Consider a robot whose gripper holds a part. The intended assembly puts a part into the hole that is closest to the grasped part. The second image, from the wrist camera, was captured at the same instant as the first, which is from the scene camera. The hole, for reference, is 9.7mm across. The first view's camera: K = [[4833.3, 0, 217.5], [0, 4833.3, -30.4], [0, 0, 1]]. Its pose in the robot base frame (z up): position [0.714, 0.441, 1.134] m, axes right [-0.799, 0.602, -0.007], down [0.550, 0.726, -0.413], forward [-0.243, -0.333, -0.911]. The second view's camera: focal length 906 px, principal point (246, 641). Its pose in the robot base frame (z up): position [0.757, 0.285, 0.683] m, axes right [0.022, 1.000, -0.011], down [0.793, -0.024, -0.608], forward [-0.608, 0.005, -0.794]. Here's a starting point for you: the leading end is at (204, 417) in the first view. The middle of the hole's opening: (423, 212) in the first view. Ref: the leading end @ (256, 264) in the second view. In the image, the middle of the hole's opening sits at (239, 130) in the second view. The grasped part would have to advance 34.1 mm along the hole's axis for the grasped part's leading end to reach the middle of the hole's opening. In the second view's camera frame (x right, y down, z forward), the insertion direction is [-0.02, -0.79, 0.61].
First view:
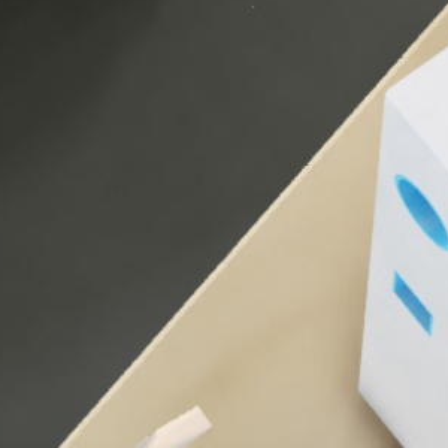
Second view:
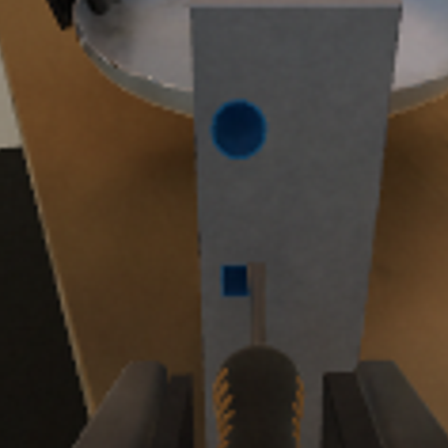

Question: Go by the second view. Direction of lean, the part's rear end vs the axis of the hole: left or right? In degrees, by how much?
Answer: left, 1 degree
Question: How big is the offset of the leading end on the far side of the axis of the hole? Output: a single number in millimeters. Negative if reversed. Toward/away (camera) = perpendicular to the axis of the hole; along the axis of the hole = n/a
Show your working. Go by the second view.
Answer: The second view: leading end at (256, 264), hole at (239, 130)
The first view: leading end at (204, 417), hole at (423, 212)
Let g be the gap along the axis, d the offset away from the second view's camera, and s the offset to the right in the second view
s ≈ 2.1 mm
In the second view it looks 20.9 mm out along the axis: 0.39 g + 0.92 d - 0.01 s = 20.9
In the first view it looks 34.8 mm out along the axis: 0.97 g + 0.24 d - 0.08 s = 34.8
Solving: g = 34.0 mm, d = 8.3 mm
=> 8.3
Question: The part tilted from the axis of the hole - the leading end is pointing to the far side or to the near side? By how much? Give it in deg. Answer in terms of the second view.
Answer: far side, 7 degrees
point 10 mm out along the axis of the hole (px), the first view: (356, 260)
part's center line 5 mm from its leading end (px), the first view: (170, 439)
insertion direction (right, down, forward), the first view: [0.80, -0.55, 0.24]
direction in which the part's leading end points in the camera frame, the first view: [0.80, -0.48, 0.35]
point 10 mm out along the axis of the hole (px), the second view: (239, 154)
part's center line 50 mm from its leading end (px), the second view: (259, 415)
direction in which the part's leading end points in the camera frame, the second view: [0.00, -0.71, 0.70]
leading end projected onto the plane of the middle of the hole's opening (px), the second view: (251, 172)
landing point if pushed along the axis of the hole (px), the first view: (433, 253)
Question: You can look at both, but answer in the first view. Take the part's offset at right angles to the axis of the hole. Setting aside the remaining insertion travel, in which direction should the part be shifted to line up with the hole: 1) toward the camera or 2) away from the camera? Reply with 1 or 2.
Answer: 1
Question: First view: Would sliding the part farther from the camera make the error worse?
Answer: Yes
